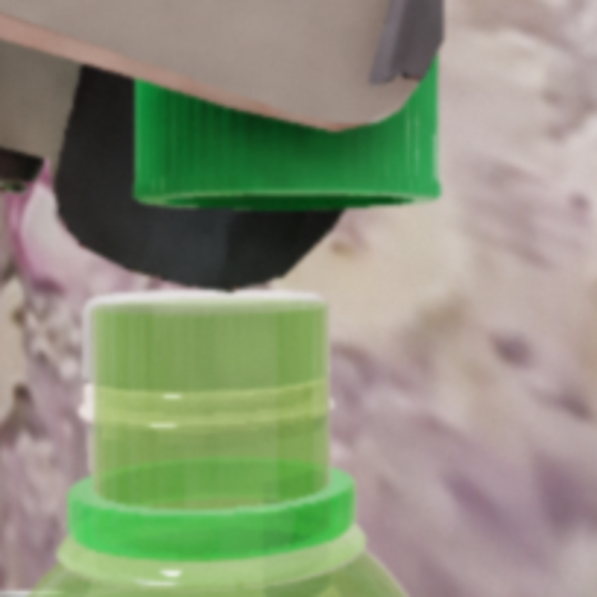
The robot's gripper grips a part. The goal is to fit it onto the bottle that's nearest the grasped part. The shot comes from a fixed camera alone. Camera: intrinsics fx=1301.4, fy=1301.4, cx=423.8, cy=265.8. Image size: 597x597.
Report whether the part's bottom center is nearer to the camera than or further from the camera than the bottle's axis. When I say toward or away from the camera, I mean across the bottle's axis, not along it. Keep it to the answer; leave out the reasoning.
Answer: nearer
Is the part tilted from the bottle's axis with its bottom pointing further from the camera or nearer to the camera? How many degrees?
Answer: nearer, 3°
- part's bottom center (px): (289, 201)
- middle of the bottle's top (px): (214, 483)
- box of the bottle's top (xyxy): [68, 456, 355, 516]
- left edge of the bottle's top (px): (67, 487)
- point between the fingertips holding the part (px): (460, 63)
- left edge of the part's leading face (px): (134, 201)
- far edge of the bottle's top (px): (217, 456)
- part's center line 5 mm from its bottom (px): (289, 153)
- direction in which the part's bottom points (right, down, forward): [0.01, 1.00, -0.01]
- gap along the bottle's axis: 30.4 mm
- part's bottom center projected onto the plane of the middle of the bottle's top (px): (292, 493)
